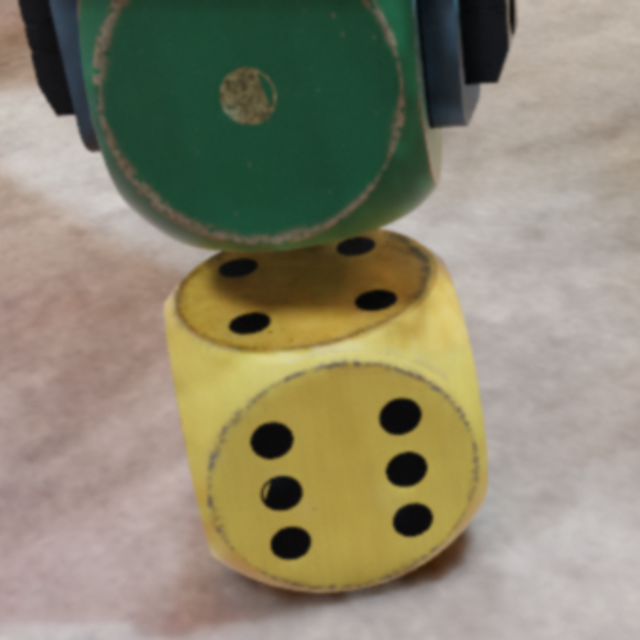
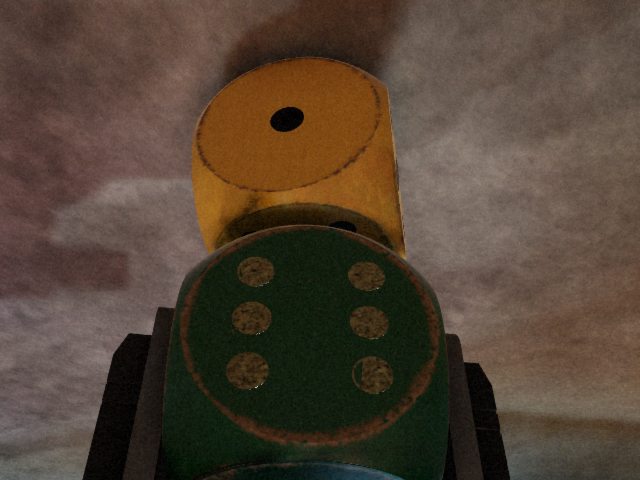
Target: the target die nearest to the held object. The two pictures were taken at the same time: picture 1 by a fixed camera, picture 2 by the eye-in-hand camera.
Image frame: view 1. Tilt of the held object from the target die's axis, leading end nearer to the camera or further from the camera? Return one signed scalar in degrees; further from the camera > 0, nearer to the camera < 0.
-5
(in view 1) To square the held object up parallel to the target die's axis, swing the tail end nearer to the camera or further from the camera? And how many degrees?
5° nearer
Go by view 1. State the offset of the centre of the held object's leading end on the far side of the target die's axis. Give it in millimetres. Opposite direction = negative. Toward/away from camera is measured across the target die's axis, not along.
5.6
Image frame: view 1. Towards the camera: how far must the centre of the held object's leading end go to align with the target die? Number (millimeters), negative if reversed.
5.6
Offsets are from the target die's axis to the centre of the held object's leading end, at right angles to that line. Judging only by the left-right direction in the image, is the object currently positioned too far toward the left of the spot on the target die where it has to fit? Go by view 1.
No
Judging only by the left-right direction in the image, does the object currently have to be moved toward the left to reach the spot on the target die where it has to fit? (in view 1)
Yes
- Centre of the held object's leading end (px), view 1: (296, 202)
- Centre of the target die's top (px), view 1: (304, 283)
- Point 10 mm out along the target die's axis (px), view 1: (296, 229)
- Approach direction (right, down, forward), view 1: [0.13, 0.82, 0.56]
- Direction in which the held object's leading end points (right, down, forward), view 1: [0.13, 0.87, 0.48]
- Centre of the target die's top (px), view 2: (306, 259)
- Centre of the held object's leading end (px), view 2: (305, 290)
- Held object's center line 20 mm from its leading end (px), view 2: (304, 366)
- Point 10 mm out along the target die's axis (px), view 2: (306, 294)
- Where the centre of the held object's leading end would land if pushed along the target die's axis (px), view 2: (306, 246)
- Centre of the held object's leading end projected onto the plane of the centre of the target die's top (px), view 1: (306, 268)
